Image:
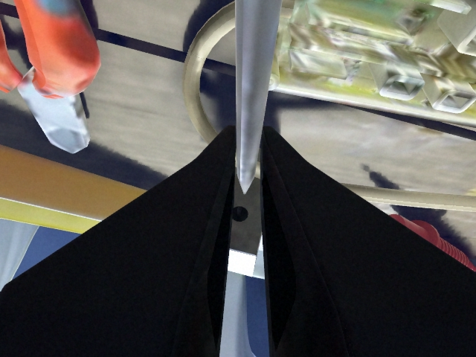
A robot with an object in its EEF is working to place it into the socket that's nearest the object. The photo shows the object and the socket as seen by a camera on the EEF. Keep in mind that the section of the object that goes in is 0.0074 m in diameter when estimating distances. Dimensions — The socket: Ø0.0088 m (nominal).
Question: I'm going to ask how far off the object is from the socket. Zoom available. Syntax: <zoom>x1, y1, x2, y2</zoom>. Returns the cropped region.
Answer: <zoom>160, 110, 280, 230</zoom>
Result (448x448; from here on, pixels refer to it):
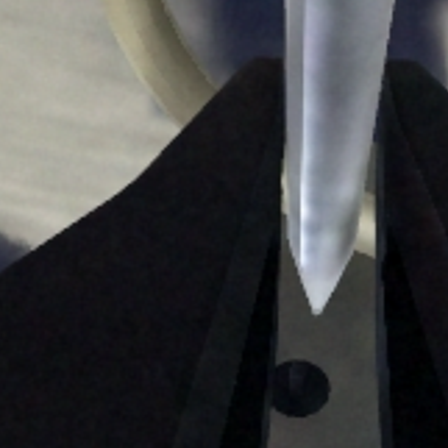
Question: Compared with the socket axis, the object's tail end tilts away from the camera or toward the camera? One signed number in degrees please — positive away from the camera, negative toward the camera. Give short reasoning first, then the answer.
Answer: If it were straight, the object would be seen about 33° from end-on
It's seen about 23° from end-on
Its tail end leans 33 - 23 = 10° toward the camera, so its leading end points away from the camera
Answer: -10
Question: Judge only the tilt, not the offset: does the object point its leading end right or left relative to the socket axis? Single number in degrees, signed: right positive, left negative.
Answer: 0
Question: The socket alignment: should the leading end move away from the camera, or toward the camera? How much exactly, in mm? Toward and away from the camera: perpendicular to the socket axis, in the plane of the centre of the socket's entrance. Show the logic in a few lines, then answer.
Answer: Leading end at (317,311), socket at (297,388)
Gap along the axis ≈ 14.7 mm
Pushed straight in, it lands at (313,370)
Its miss has a component of 18.4 px away from the camera
Scale that way ≈ 6.6 px/mm
Offset = 18.4 / 6.6 = 2.8 mm
Answer: 2.8 mm toward
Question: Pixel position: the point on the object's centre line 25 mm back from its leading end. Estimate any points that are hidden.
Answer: (323,214)
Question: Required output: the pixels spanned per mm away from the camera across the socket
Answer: 6.7
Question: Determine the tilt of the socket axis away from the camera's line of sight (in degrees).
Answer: 29
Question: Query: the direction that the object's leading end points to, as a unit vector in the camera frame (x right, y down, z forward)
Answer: [-0.01, 0.44, 0.90]
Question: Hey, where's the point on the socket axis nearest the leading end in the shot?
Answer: (300,329)
